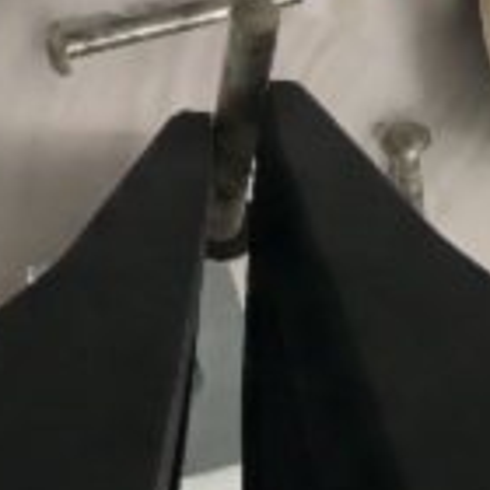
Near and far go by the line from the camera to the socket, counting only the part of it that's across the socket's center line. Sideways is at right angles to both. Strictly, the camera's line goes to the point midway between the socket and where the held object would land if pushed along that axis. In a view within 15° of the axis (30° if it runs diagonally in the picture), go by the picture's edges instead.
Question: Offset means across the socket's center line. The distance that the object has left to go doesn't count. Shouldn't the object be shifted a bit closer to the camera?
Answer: Yes
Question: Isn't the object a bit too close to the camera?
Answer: No
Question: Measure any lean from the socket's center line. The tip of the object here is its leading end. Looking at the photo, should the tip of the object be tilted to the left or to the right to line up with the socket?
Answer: To the left.
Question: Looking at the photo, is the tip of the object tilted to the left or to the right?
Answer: To the right.
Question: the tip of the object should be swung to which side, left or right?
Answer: left
